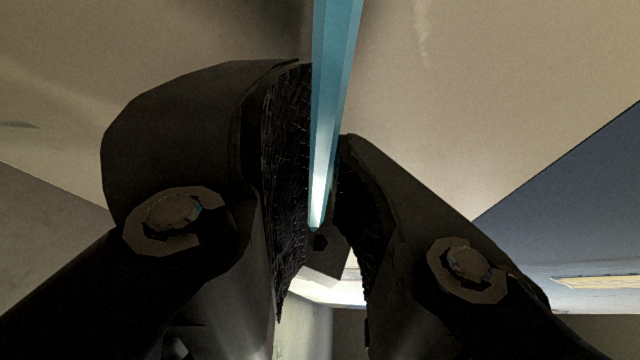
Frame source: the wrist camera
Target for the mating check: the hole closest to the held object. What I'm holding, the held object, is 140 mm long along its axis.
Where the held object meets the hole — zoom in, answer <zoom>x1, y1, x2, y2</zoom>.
<zoom>260, 170, 360, 270</zoom>
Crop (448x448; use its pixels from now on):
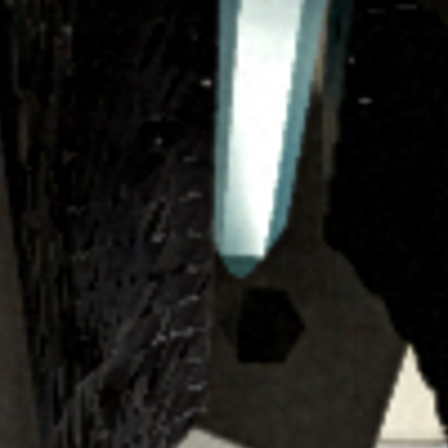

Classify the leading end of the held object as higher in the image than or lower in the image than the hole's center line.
Higher

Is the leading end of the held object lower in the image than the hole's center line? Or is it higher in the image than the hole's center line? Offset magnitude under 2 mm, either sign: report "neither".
Higher

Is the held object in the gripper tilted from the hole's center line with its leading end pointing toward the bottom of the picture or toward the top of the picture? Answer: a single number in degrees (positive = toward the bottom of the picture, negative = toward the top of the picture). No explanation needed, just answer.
+6

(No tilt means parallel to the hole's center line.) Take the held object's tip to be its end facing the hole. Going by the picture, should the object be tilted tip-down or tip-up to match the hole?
tip-up

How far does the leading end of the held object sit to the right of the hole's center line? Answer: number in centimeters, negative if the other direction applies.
-0.27

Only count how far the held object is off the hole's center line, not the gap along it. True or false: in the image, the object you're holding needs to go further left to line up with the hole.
False
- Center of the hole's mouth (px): [262, 325]
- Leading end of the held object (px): [238, 275]
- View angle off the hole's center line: 13°
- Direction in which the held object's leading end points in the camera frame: [-0.06, 0.53, 0.84]
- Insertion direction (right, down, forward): [-0.05, 0.44, 0.90]
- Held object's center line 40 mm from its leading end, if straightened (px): [251, 137]
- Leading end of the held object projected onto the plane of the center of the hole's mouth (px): [237, 281]
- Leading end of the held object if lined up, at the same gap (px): [263, 319]
